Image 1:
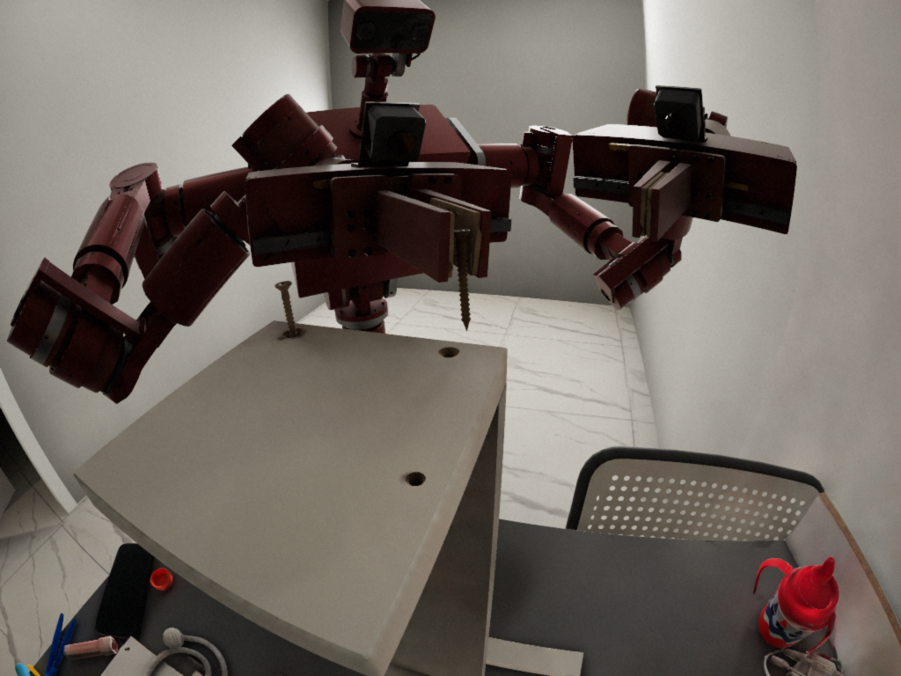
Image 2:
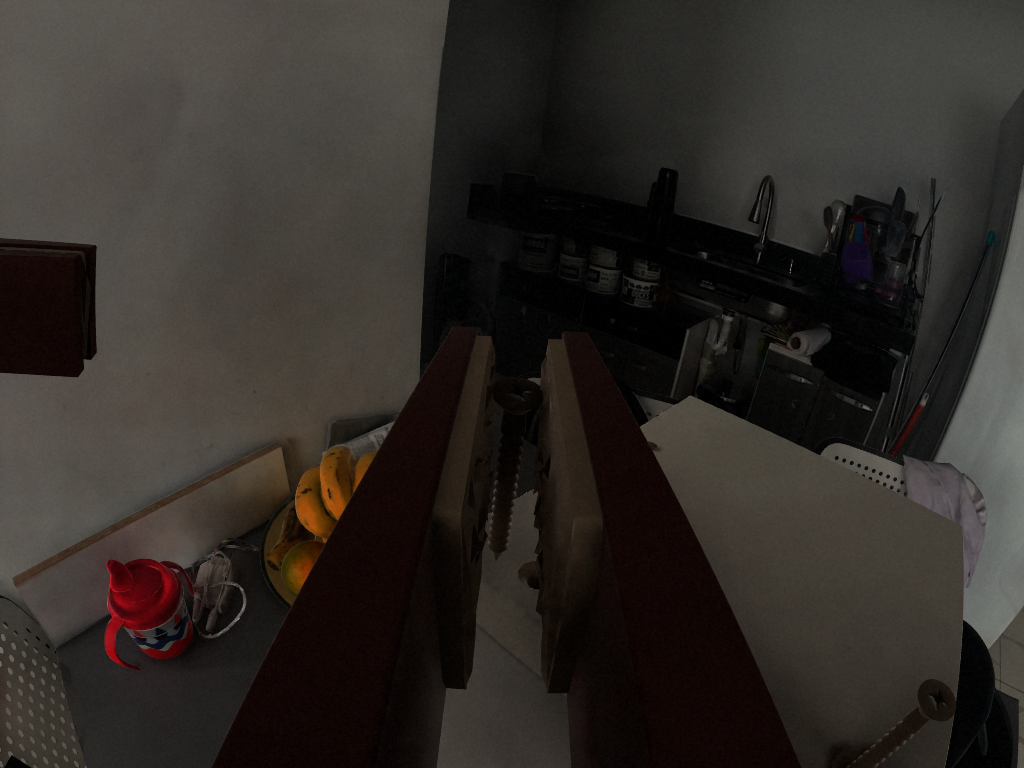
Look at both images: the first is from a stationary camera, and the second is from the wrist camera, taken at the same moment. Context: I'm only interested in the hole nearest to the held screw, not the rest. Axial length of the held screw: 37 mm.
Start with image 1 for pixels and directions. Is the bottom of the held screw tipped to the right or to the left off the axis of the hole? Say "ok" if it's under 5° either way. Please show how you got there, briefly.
Bottom at [466, 331]
30 mm back along its center line: [460, 249]
If it were straight, that would be at [465, 251]
The difference has a component of 4.1 px to the left
At about 2.97 px/mm, that's 4.1 / 2.97 = 1.4 mm
Its tail end leans asin(1.4 / 30) = 3° that way, so its bottom points to the right
Final answer: ok
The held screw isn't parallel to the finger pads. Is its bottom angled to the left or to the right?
right
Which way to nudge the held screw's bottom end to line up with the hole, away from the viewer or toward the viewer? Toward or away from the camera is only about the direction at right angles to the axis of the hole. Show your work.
Image 1: bottom at [466, 331], hole at [448, 352]
Image 2: bottom at [495, 561], hole at [538, 575]
Let g be the gap along the axis, d the offset away from image 1's camera, and s the offset to the right in image 1
s ≈ 6.7 mm
In image 1 it looks 7.0 mm out along the axis: 0.88 g + 0.48 d - 0.01 s = 7.0
In image 2 it looks 0.9 mm out along the axis: 0.69 g - 0.7 d + 0.2 s = 0.9
Solving: g = 5.0 mm, d = 5.6 mm
Final answer: toward
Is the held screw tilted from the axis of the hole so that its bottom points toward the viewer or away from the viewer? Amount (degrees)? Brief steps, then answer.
If it were straight, the held screw would be seen about 64° from end-on
It's seen about 70° from end-on
Its tail end leans 70 - 64 = 6° away from the viewer, so its bottom points toward the viewer
Final answer: toward, 6°
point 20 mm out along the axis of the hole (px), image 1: [446, 299]
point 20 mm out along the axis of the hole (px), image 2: [554, 494]
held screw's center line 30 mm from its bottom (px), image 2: [513, 430]
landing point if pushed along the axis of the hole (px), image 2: [493, 579]
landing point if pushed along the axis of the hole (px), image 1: [467, 344]
